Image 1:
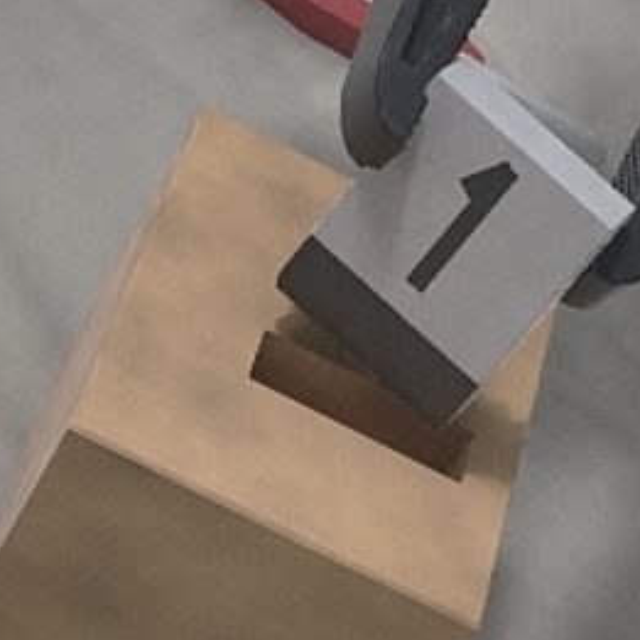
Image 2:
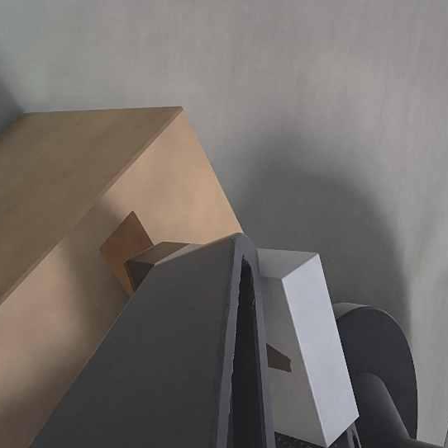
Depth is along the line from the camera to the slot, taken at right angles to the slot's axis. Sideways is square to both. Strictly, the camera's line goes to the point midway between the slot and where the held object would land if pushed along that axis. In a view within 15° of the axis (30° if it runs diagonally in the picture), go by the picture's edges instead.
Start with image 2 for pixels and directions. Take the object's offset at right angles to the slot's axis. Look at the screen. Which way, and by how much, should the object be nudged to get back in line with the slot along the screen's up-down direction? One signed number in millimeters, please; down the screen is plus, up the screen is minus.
-5 mm

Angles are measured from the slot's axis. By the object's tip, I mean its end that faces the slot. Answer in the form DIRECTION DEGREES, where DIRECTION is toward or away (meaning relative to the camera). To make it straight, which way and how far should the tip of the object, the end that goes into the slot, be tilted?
toward 9

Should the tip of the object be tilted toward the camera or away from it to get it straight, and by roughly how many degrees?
Toward the camera, 9°

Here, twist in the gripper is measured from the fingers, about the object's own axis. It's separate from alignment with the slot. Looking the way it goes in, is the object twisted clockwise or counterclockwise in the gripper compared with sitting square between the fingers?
It's twisted clockwise in the gripper.

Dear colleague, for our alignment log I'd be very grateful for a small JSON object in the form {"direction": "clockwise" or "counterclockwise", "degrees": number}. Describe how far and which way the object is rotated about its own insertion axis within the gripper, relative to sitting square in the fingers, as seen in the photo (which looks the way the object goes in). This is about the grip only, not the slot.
{"direction": "clockwise", "degrees": 17}

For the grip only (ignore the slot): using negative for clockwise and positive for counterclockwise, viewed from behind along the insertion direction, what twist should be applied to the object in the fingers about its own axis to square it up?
17°

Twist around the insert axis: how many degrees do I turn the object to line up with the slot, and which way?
18°, counterclockwise

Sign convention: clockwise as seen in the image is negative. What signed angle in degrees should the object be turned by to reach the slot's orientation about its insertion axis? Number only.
18

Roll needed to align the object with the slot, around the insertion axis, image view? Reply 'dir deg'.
ccw 18

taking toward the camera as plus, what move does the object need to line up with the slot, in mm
-1 mm

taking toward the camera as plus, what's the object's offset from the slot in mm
+1 mm
